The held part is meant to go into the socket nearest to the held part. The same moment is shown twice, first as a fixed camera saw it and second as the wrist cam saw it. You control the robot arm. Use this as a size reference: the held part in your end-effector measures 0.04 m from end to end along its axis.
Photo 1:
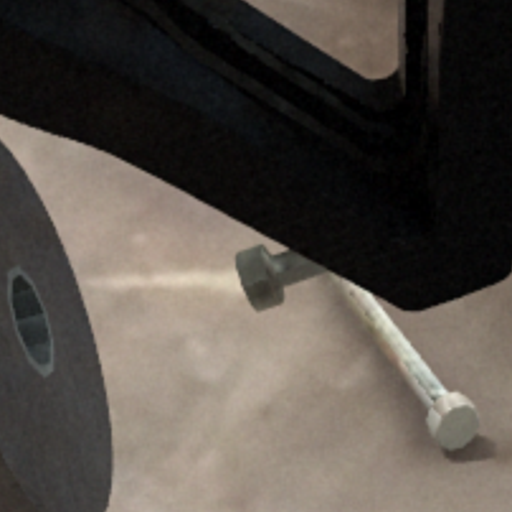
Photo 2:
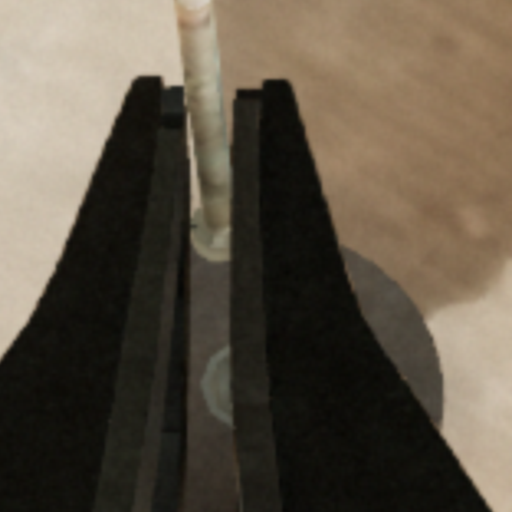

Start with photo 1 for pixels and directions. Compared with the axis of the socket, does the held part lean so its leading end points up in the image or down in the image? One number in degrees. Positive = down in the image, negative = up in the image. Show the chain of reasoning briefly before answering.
Leading end at [245, 282]
10 mm back along its center line: [341, 249]
If it were straight, that would be at [343, 253]
The difference has a component of 4.5 px up in the image
At about 10.24 px/mm, that's 4.5 / 10.24 = 0.4 mm
Its rear end leans asin(0.4 / 10) = 2° that way, so its leading end points down in the image
Answer: 2
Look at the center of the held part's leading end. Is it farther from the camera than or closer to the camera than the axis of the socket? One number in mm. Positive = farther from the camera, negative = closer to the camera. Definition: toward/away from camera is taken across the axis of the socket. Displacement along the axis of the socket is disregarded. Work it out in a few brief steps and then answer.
Photo 1: leading end at [245, 282], socket at [31, 321]
Photo 2: leading end at [221, 237], socket at [253, 384]
Let g be the gap along the axis, d the offset away from photo 1's camera, and s the offset downward in photo 1
s ≈ 2.5 mm
In photo 1 it looks 21.8 mm out along the axis: 0.96 g + 0.29 d = 21.8
In photo 2 it looks -2.6 mm across the axis (right is positive): -0.72 d + 0.69 s = -2.6
Solving: g = 20.9 mm, d = 6.0 mm
Answer: 6.0
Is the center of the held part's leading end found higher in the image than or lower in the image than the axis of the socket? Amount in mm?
2.5 mm lower
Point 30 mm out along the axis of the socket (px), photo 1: [317, 233]
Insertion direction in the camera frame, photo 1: [-0.88, 0.31, 0.37]
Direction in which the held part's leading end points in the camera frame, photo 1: [-0.86, 0.35, 0.37]
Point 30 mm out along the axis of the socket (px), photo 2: [245, 234]
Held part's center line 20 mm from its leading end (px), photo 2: [208, 128]
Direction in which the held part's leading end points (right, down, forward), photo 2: [0.03, 0.67, 0.74]
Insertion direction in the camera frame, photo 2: [0.00, 0.70, 0.71]
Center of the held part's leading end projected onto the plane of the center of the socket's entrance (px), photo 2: [229, 339]
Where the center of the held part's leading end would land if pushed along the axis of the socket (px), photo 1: [54, 339]
